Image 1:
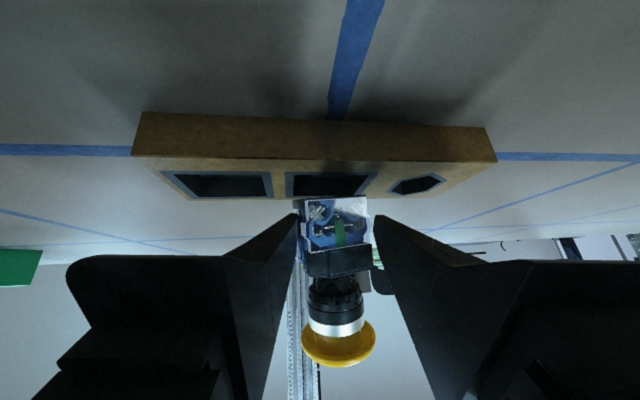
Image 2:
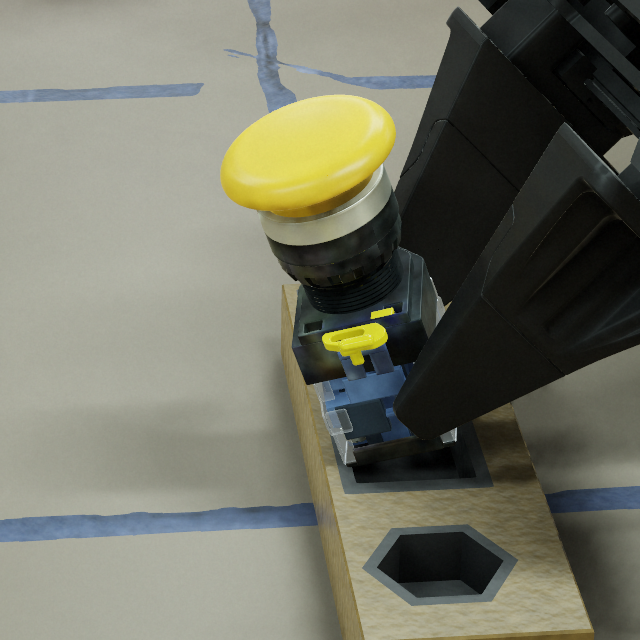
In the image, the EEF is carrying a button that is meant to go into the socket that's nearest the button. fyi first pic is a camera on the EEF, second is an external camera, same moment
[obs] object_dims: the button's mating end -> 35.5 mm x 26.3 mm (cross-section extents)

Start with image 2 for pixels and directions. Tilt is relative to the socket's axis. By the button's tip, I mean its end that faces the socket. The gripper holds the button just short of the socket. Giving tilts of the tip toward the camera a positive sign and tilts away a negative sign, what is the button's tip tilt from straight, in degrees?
-7°
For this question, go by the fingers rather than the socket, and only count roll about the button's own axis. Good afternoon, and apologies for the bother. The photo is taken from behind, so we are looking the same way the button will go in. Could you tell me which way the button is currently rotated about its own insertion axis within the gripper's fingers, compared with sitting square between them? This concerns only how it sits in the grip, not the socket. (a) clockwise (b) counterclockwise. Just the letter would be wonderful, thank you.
a
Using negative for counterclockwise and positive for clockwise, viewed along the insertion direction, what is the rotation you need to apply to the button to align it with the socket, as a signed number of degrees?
-11°
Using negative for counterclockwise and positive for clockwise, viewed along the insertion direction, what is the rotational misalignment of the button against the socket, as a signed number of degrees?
+11°
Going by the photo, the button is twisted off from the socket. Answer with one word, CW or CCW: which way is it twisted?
CW
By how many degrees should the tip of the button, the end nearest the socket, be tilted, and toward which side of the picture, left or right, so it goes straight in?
18° to the left
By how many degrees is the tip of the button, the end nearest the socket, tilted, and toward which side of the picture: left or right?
18° to the right
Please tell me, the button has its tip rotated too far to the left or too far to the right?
Too far to the right.
